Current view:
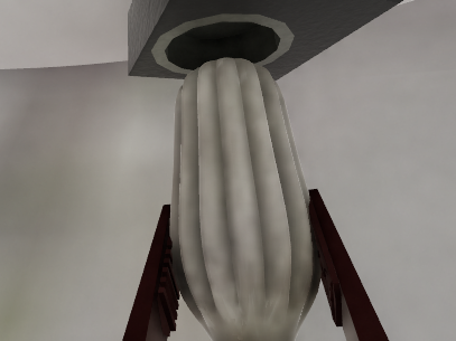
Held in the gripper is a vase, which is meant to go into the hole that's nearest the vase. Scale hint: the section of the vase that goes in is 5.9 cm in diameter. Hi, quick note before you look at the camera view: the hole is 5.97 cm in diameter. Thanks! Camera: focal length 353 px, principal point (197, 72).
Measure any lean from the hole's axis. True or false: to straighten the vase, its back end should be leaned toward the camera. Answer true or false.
false

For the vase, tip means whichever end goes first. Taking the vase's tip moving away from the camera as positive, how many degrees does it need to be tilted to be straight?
-19°

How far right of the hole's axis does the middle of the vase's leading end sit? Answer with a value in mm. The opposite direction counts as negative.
0.1

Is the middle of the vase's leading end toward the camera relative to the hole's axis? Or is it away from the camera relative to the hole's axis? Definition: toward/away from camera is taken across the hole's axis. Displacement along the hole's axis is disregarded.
Away

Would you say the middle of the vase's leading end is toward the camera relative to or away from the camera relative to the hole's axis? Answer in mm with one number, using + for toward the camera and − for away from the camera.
-24.4
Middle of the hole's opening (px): (222, 50)
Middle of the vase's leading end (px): (226, 83)
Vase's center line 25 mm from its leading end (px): (230, 120)
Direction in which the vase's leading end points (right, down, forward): [-0.03, -0.76, 0.64]
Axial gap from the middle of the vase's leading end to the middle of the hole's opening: 9.6 mm
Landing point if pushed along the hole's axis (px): (224, 67)
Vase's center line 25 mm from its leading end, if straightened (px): (231, 126)
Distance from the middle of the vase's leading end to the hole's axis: 24.4 mm
